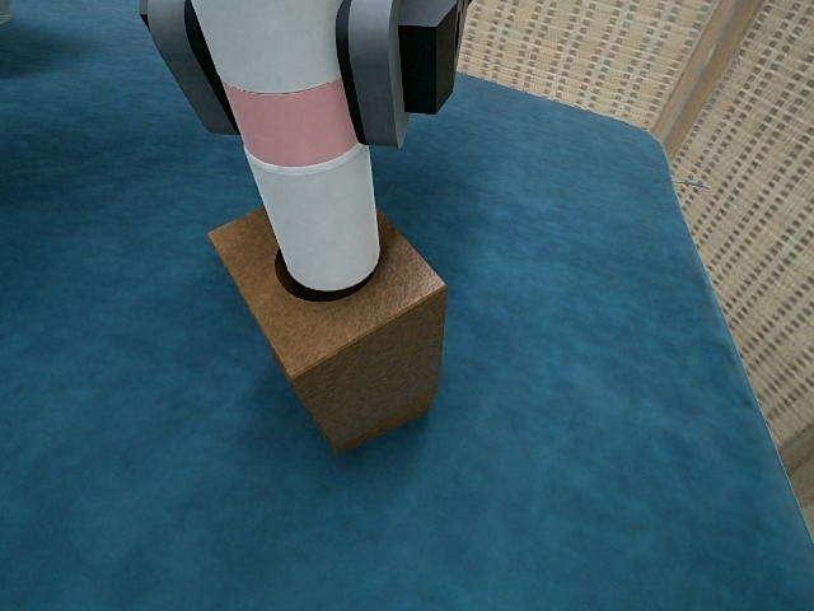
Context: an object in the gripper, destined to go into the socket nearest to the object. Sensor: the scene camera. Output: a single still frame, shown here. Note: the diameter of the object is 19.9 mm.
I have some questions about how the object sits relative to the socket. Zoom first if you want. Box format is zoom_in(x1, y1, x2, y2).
zoom_in(100, 0, 540, 440)
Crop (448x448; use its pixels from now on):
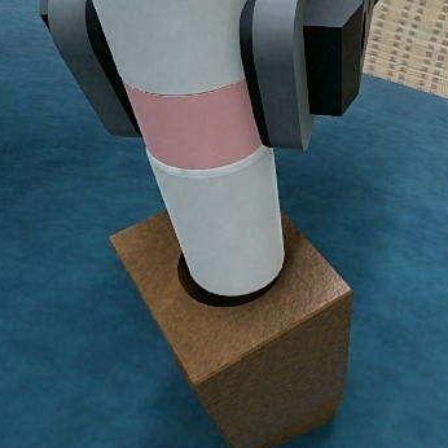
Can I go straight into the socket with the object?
No. Tilt the object's tail end 4° towards the camera, pivoting on its leading end. Shift the object 1 mm left and 3 mm away from the camera. Then slide it straight in.
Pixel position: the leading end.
(237, 261)
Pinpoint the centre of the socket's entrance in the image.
(230, 262)
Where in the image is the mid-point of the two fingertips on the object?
(202, 62)
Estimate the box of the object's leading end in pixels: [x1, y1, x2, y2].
[190, 228, 284, 298]
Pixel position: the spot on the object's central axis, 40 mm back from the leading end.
(192, 67)
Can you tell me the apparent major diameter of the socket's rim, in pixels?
107 px
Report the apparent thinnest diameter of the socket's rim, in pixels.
83 px
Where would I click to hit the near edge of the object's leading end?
(248, 296)
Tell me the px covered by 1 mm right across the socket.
4.6
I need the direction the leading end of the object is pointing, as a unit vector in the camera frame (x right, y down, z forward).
[0.02, 0.59, 0.81]
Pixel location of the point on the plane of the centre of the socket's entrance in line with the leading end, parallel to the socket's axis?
(240, 270)
